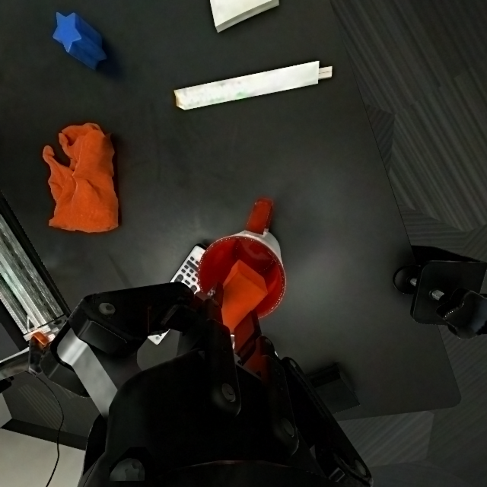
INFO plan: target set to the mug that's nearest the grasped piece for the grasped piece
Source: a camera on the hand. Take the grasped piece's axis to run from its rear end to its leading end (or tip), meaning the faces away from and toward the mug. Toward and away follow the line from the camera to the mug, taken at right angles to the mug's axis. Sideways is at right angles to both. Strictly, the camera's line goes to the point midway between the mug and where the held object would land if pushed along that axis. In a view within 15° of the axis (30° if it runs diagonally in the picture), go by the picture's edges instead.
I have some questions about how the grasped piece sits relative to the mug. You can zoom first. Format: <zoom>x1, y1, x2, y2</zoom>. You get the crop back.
<zoom>160, 220, 310, 370</zoom>
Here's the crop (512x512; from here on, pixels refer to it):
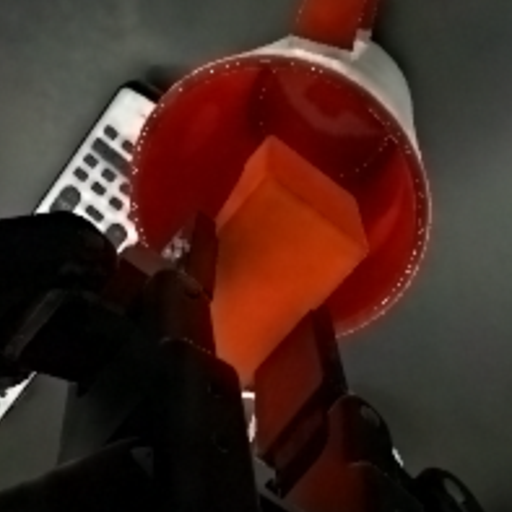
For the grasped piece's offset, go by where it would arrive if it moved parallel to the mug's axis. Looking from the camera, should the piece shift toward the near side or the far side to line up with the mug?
Near side
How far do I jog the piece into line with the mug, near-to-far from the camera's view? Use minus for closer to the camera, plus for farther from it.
-5.5 mm
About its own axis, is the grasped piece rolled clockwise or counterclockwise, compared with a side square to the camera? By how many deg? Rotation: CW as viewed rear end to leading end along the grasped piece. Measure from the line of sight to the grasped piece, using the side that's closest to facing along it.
Clockwise, 32 deg
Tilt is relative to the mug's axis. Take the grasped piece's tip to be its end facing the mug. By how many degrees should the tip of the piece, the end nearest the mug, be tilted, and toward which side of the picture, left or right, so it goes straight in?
11° to the right
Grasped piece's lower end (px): [242, 247]
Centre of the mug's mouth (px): [271, 207]
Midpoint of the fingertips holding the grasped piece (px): [235, 291]
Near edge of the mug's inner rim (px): [341, 87]
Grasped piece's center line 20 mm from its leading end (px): [238, 286]
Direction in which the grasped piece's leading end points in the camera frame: [-0.01, -0.24, 0.97]
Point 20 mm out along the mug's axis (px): [254, 236]
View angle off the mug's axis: 26 deg
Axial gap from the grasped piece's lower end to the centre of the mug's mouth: 18.6 mm
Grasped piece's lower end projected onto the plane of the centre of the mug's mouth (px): [259, 219]
